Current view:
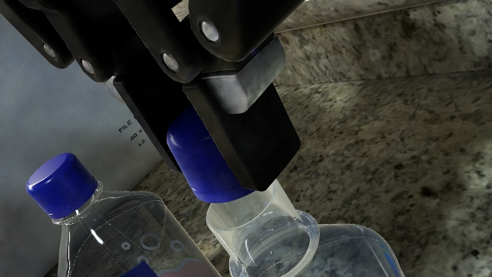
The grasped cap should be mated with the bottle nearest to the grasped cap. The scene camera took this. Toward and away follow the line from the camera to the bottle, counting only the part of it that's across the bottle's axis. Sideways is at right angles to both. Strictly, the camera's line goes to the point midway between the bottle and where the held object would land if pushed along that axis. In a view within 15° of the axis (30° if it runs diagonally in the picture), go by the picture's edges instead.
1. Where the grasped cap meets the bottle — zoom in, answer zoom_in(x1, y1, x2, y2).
zoom_in(160, 107, 330, 277)
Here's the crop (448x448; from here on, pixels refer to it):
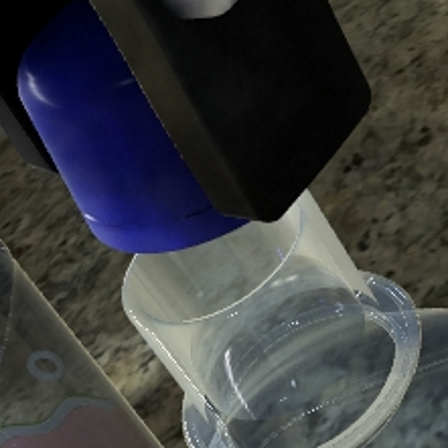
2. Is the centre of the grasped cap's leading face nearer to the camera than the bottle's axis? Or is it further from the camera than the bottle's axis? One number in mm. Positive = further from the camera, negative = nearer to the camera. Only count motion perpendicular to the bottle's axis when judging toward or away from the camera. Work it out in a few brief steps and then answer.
Leading end at (205, 168), bottle at (216, 249)
Gap along the axis ≈ 5.1 mm
Pushed straight on, it lands at (225, 198)
Its miss has a component of 36.9 px further from the camera
Scale that way ≈ 4.52 px/mm
Offset = 36.9 / 4.52 = 8.2 mm
Final answer: +8.2
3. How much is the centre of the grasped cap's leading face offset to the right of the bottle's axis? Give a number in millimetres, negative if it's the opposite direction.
+4.2
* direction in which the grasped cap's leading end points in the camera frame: [0.38, 0.81, 0.45]
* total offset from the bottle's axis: 9.2 mm
